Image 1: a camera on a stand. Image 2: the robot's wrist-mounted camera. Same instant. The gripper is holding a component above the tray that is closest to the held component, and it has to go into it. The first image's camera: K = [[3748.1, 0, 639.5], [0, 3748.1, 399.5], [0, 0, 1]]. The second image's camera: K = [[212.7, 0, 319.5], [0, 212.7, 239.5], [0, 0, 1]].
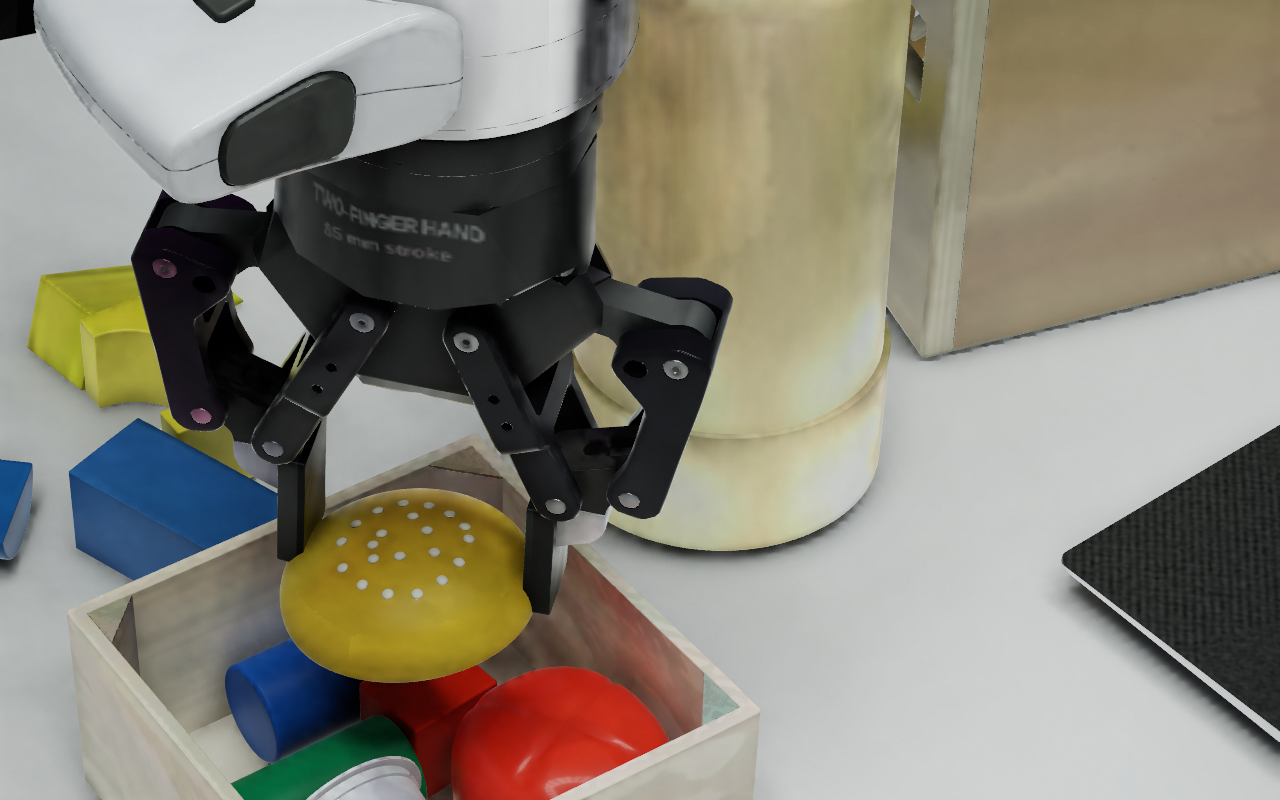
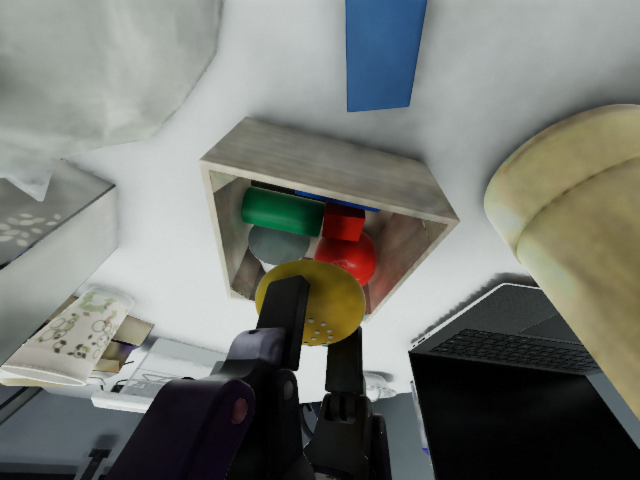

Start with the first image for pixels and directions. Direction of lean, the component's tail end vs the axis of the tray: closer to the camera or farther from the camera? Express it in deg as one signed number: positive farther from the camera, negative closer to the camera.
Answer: 6
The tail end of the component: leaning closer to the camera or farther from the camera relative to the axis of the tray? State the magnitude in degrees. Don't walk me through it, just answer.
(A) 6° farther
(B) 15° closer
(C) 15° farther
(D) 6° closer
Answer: A
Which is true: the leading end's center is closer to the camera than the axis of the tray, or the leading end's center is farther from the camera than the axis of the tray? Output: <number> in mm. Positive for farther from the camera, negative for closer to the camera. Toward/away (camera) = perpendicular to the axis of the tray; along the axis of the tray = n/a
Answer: 0
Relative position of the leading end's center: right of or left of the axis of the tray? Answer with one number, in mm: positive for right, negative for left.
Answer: 1
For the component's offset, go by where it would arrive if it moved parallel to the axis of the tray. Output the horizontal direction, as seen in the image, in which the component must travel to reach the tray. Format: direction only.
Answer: left
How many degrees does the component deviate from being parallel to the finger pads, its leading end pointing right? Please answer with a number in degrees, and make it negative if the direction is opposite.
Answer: 10
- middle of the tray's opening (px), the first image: (409, 660)
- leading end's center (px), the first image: (411, 604)
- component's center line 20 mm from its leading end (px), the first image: (403, 542)
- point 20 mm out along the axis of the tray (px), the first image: (408, 604)
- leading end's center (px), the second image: (311, 296)
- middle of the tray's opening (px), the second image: (313, 270)
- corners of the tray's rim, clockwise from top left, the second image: (208, 169), (451, 224), (364, 320), (231, 297)
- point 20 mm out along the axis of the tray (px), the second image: (310, 296)
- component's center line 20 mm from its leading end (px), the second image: (307, 326)
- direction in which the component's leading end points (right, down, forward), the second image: [0.07, -0.61, 0.79]
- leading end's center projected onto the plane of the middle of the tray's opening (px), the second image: (314, 270)
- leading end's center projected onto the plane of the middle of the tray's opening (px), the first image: (412, 659)
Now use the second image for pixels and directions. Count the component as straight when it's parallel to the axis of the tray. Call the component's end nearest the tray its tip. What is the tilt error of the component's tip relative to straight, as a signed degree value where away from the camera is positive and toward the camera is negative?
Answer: +8°
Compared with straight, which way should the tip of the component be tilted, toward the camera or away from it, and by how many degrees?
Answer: Toward the camera, 8°
